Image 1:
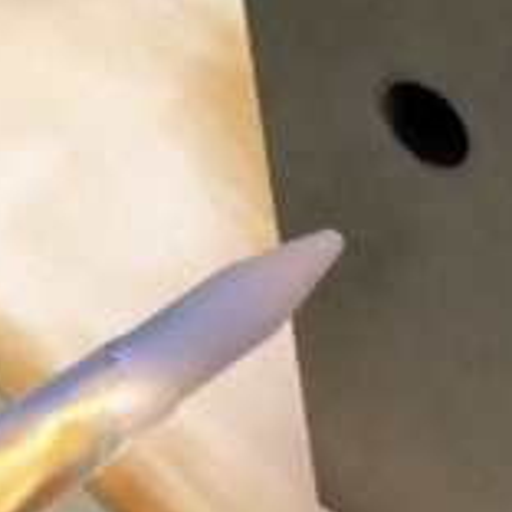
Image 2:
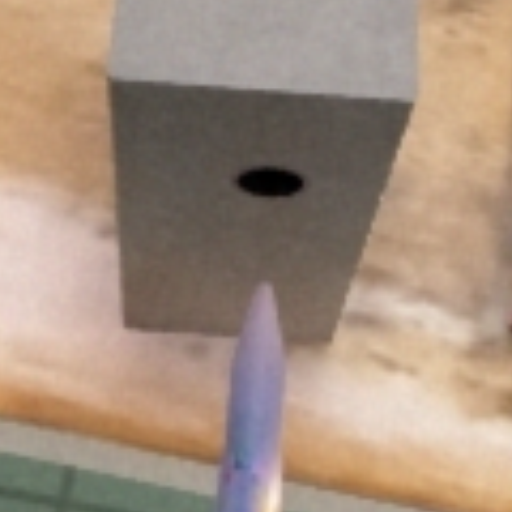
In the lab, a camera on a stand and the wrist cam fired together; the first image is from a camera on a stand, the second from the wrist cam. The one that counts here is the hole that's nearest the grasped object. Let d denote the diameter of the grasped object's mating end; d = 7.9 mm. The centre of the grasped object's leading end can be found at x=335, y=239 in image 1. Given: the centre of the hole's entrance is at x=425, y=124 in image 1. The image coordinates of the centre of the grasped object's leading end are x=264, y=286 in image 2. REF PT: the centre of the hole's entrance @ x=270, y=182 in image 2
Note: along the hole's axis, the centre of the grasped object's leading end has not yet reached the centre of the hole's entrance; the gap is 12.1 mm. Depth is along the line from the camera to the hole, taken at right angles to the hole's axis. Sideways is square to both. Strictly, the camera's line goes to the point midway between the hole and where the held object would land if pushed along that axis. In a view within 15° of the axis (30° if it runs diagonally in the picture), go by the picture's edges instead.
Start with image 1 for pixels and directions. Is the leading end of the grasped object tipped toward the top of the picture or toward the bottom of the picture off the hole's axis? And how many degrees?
Down, 1°

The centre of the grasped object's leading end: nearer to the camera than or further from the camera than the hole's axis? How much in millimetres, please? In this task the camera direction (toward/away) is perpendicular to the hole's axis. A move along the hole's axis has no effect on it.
Further, 3.4 mm

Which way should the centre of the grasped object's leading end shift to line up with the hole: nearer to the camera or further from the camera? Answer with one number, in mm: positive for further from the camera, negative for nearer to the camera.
-3.4

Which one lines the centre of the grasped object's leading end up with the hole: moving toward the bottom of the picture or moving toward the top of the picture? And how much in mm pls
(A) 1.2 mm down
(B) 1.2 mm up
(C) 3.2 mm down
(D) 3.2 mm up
D

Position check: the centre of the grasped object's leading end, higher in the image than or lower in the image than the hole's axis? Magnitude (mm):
Lower, 3.2 mm
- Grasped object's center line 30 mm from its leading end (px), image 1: x=66, y=429
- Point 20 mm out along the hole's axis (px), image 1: x=261, y=242
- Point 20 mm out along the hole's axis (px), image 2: x=262, y=334
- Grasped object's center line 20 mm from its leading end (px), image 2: x=252, y=445
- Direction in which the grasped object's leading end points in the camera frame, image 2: [0.06, -0.88, 0.46]
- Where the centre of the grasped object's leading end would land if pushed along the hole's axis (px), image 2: x=268, y=198
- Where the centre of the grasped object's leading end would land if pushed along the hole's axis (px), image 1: x=431, y=168
